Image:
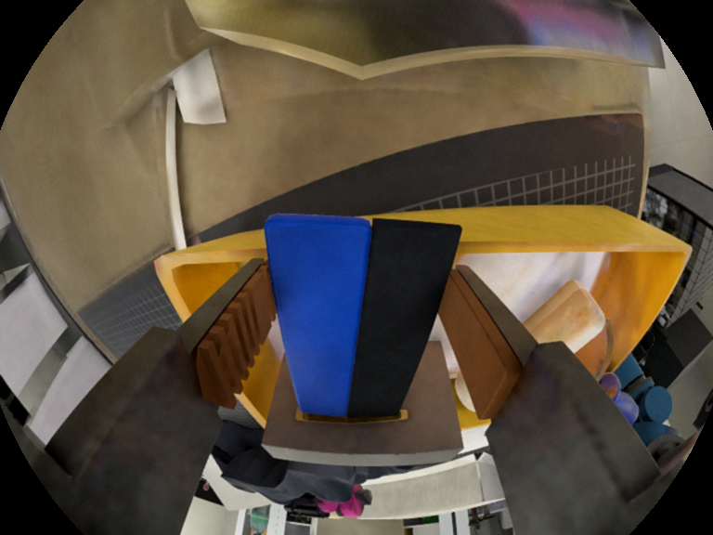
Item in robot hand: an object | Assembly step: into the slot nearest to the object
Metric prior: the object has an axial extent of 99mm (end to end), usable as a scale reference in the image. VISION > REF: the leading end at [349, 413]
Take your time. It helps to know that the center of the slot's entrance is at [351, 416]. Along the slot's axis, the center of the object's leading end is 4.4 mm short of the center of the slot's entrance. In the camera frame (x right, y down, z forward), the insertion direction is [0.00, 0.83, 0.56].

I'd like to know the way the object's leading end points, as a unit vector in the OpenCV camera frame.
[-0.07, 0.82, 0.57]
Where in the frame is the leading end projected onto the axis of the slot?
[351, 413]
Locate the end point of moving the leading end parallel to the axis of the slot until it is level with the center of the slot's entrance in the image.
[349, 416]
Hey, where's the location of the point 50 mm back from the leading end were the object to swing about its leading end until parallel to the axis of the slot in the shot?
[346, 352]
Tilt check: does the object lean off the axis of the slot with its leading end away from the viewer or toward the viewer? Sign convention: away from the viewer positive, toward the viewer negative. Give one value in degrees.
1.0
